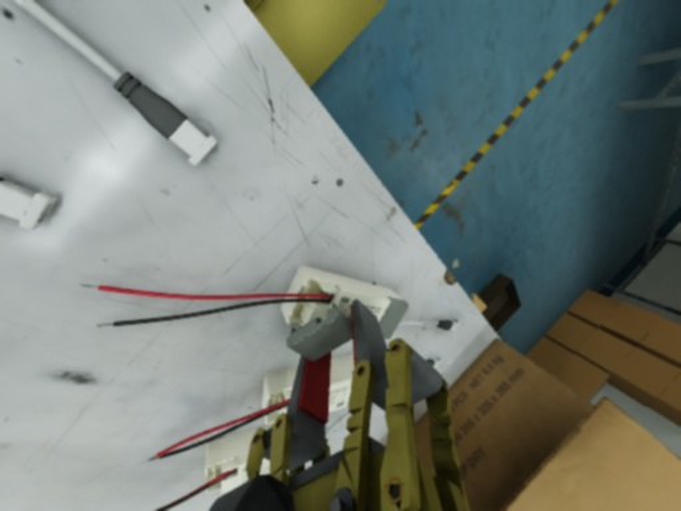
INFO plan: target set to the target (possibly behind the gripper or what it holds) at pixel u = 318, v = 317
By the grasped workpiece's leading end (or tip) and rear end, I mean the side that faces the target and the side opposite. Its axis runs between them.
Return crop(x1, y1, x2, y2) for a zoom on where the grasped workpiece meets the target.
crop(250, 260, 390, 400)
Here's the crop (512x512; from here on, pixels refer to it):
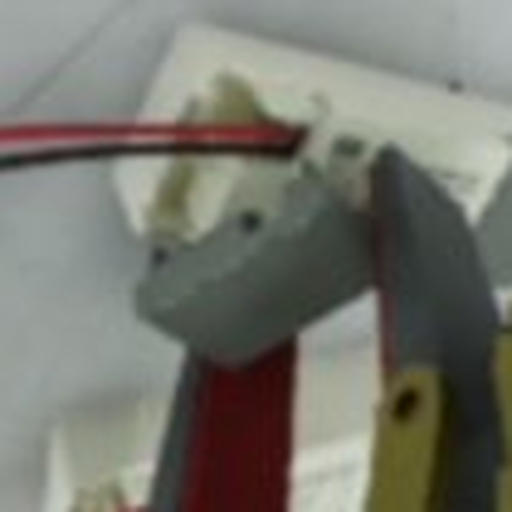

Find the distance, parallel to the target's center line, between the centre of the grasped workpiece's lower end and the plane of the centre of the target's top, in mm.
8.2 mm

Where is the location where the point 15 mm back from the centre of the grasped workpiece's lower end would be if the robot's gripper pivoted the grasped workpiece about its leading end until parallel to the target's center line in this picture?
(292, 279)

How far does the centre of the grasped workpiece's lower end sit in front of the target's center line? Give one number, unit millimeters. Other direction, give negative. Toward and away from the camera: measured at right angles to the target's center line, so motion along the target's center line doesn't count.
+2.5

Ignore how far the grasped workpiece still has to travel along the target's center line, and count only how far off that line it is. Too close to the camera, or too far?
Too close.

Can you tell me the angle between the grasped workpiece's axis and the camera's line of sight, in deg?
51.2°

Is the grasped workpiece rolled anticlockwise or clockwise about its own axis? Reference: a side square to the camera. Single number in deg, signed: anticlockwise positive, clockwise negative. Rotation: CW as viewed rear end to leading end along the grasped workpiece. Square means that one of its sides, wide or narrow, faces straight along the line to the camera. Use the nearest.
+31.3

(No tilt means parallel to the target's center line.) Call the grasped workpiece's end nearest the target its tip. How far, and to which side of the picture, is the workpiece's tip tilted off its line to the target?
16.6° to the right

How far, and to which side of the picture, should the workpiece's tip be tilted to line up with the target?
16.6° to the left

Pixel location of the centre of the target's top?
(249, 208)

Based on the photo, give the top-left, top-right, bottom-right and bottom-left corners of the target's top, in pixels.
(242, 163), (296, 171), (256, 251), (202, 246)

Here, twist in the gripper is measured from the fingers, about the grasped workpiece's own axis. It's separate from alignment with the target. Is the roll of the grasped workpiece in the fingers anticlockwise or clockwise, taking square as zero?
Clockwise

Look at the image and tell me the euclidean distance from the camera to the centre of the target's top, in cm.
17.6 cm

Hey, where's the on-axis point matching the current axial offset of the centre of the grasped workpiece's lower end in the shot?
(264, 234)

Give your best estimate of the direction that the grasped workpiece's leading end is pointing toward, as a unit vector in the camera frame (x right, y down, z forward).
[-0.18, -0.57, 0.80]

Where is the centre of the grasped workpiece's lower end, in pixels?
(262, 225)

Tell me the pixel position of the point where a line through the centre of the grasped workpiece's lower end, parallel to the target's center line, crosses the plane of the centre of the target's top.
(247, 199)

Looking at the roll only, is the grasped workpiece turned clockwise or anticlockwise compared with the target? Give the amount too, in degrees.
Clockwise, 25.3°

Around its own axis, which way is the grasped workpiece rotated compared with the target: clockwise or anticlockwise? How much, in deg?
Clockwise, 25.3°

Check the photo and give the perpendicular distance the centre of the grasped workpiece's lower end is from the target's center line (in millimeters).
2.5 mm
